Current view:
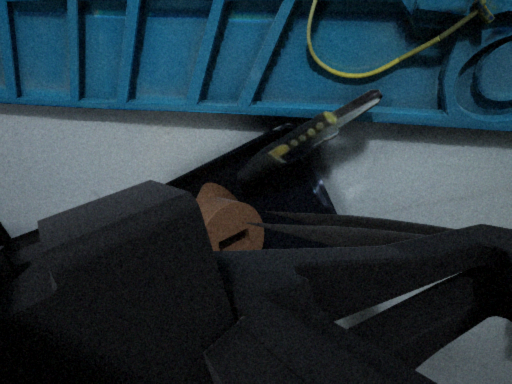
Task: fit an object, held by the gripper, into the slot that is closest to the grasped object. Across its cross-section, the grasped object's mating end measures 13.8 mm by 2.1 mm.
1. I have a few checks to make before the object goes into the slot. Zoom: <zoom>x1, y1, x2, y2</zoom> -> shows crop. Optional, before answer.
<zoom>180, 130, 350, 300</zoom>
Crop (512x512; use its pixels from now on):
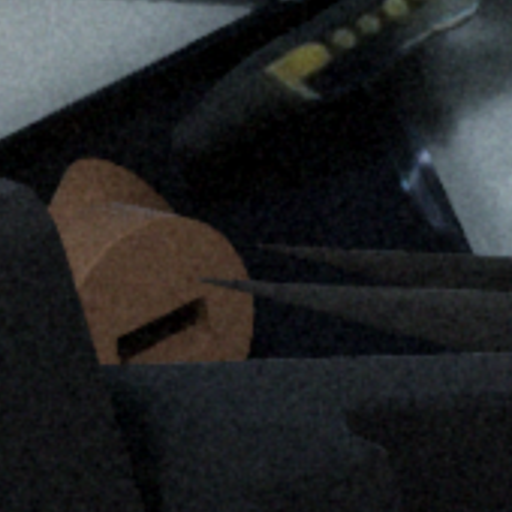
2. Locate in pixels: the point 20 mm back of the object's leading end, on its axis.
[337, 278]
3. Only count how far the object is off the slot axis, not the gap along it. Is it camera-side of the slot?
Yes.
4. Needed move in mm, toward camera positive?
-6 mm
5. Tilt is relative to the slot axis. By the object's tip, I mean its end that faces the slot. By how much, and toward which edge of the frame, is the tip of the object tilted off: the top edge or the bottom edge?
5° toward the bottom edge
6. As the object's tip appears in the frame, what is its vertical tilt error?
Tip tilted down
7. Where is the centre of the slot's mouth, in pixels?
[165, 335]
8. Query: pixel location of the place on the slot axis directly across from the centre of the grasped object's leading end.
[228, 361]
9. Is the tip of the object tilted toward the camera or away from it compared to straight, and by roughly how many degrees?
Toward the camera, 6°
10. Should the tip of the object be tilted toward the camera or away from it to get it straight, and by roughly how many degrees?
Away from the camera, 6°
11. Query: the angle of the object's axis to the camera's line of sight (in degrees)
48
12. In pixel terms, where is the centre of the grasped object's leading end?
[228, 261]
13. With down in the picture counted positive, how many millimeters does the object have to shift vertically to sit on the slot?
14 mm
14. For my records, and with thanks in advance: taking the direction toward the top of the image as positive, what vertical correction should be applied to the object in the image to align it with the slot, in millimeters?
-14 mm
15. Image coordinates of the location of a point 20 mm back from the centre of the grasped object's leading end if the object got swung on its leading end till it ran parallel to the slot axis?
[324, 288]
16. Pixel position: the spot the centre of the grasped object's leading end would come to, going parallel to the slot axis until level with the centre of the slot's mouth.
[165, 244]
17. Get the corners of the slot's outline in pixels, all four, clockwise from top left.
[114, 340], [204, 294], [212, 331], [123, 379]
